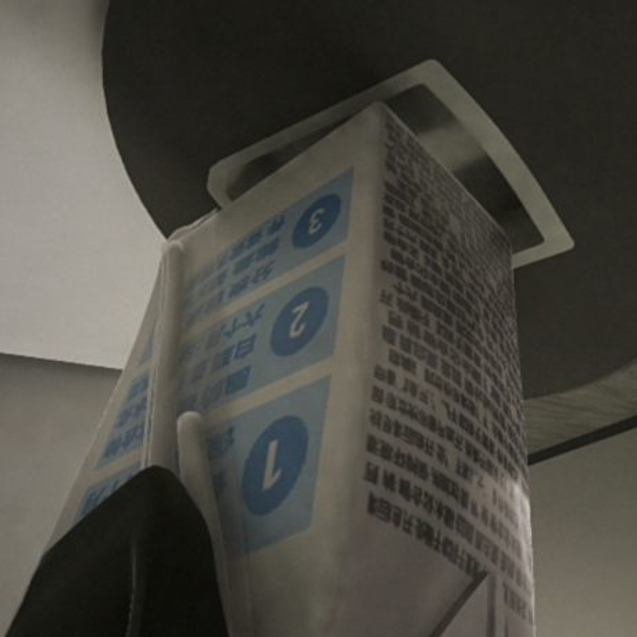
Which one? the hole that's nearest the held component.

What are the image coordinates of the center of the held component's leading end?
[324, 237]
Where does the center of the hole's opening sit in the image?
[363, 212]
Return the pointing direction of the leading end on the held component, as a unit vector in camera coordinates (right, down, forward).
[0.17, -0.70, 0.69]
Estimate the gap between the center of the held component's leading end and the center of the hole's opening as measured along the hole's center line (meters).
0.0119 m
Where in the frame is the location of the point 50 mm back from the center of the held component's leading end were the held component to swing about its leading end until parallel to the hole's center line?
[211, 417]
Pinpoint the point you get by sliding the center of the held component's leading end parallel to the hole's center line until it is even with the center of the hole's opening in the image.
[345, 203]
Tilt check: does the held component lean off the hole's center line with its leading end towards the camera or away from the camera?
Away
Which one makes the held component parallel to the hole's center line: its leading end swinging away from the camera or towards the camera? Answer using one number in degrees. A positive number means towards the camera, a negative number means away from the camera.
13
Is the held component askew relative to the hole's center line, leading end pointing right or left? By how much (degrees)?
Left, 12°
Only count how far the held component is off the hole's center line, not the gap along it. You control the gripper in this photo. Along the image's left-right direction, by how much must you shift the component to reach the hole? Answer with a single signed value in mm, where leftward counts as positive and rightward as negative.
-4.5 mm
